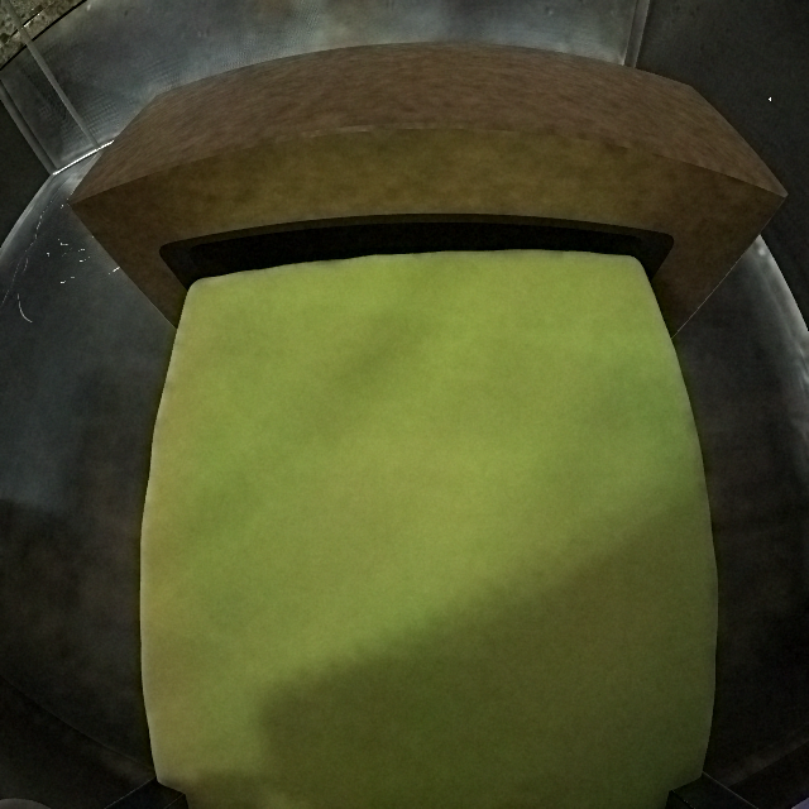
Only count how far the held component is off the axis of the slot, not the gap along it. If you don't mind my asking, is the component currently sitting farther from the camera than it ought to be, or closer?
farther

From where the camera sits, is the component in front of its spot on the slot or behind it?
behind

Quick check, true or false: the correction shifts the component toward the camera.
True

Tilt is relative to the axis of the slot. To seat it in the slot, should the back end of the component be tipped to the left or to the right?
left

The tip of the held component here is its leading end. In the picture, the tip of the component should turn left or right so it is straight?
right

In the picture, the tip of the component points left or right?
left
